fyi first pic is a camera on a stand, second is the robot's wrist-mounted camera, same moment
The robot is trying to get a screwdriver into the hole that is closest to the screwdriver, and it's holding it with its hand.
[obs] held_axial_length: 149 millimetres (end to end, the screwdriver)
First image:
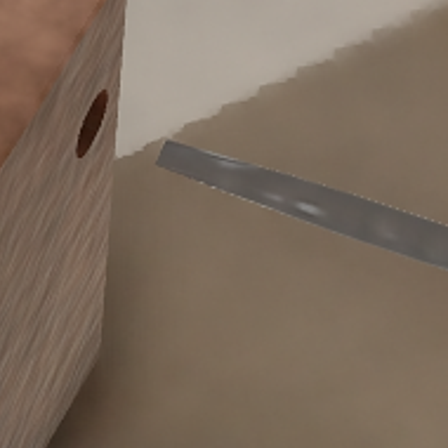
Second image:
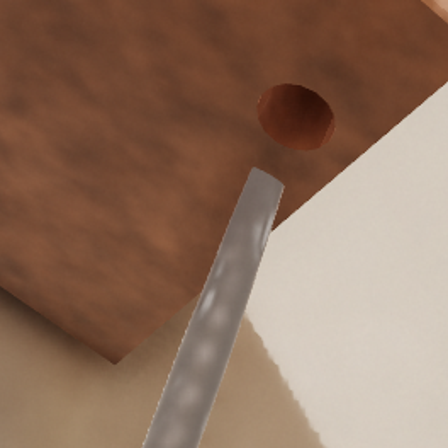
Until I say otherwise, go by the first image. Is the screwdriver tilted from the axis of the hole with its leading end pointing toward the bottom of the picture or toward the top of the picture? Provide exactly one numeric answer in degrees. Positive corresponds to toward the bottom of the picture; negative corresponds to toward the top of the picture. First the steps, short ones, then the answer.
Leading end at [161, 152]
30 mm back along its center line: [397, 231]
If it were straight, that would be at [392, 243]
The difference has a component of 12.4 px toward the top of the picture
At about 8.49 px/mm, that's 12.4 / 8.49 = 1.5 mm
Its tail end leans asin(1.5 / 30) = 3° that way, so its leading end points toward the bottom of the picture
=> +3
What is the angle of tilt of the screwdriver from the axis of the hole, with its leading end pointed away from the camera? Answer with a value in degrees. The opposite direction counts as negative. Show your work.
If it were straight, the screwdriver would be seen about 77° from end-on
It's seen about 79° from end-on
Its tail end leans 79 - 77 = 2° further from the camera, so its leading end points nearer to the camera
=> -2
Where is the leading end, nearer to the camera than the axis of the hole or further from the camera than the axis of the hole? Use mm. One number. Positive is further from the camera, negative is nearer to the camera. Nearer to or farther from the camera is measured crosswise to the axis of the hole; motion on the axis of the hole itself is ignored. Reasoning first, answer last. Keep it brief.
The first image: leading end at [161, 152], hole at [92, 123]
The second image: leading end at [268, 176], hole at [295, 117]
Let g be the gap along the axis, d the offset away from the first image's camera, and s the offset downward in the first image
s ≈ 0.1 mm
In the first image it looks 8.9 mm out along the axis: 0.97 g + 0.24 d = 8.9
In the second image it looks 6.4 mm out along the axis: 0.7 g + 0.67 d + 0.24 s = 6.4
Solving: g = 9.2 mm, d = -0.1 mm
=> -0.1
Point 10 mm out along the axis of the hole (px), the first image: [168, 153]
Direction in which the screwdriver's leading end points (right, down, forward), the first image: [-0.93, -0.32, 0.18]
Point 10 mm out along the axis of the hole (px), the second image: [266, 183]
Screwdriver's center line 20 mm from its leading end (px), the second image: [215, 322]
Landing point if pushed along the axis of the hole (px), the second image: [294, 117]
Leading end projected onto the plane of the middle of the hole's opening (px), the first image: [91, 124]
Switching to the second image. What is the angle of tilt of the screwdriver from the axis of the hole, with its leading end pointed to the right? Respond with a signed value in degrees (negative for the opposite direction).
-3
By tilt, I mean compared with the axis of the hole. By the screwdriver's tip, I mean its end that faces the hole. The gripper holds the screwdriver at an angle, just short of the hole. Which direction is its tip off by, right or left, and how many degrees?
Left, 3 degrees
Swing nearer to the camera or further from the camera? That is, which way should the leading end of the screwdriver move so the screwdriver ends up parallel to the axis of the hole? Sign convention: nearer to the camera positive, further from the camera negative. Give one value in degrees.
0
